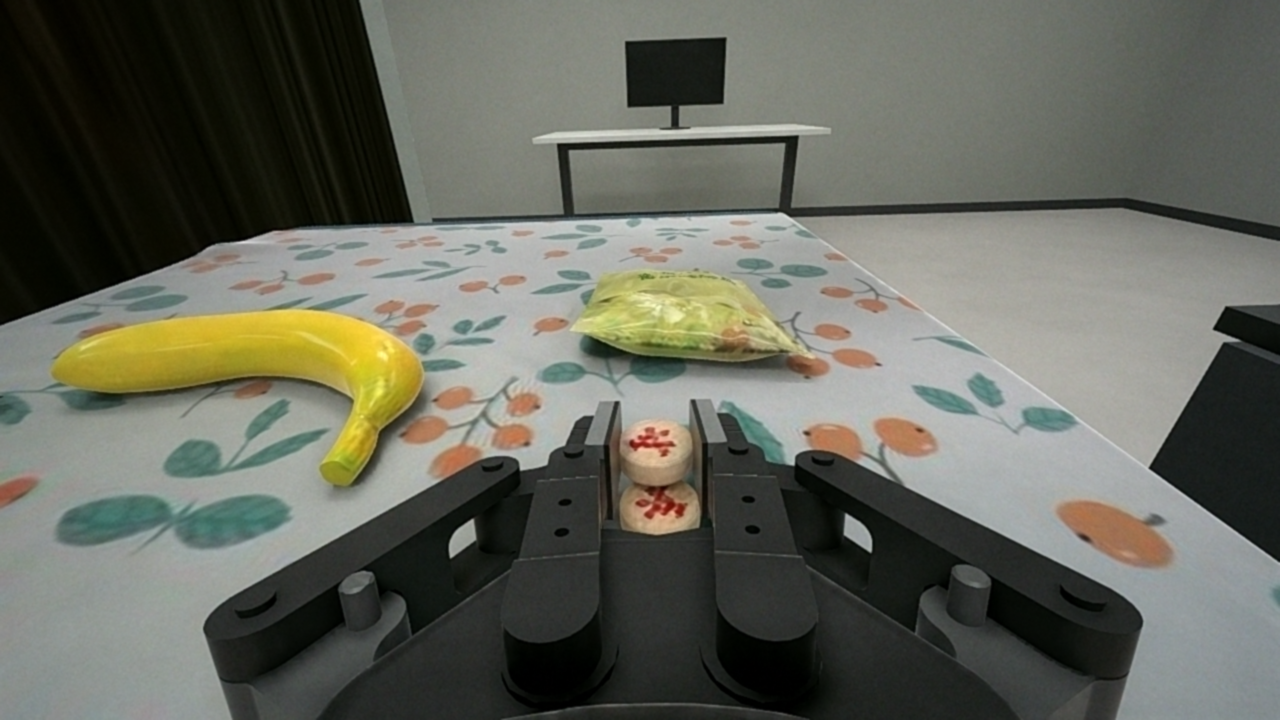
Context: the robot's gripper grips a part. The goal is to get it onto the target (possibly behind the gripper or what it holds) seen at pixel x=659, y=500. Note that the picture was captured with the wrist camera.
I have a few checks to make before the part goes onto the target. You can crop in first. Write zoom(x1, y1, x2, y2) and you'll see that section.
zoom(590, 350, 790, 550)
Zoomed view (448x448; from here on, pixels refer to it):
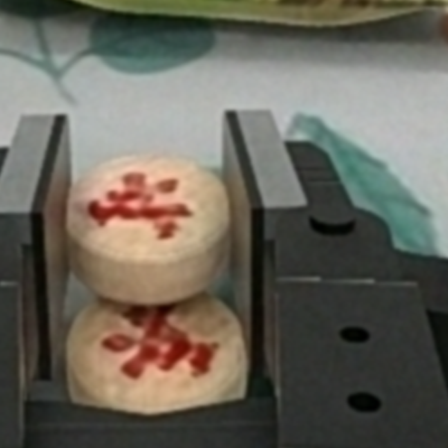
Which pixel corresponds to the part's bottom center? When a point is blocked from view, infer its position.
x=149, y=252
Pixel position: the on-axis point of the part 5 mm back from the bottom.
x=148, y=225
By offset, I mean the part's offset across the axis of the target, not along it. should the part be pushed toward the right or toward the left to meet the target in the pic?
toward the right
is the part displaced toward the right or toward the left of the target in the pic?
toward the left
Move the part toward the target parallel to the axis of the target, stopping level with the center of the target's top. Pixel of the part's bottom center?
x=149, y=265
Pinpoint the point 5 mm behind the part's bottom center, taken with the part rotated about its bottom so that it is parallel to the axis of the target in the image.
x=148, y=225
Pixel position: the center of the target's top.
x=156, y=337
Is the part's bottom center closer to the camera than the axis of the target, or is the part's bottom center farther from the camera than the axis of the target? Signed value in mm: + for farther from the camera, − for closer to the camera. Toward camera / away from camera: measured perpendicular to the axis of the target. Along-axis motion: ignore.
14.6
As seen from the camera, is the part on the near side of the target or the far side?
far
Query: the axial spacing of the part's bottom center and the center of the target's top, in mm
2.6 mm
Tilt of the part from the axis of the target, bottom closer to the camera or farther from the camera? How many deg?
Closer, 1°
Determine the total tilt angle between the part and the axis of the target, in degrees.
1°
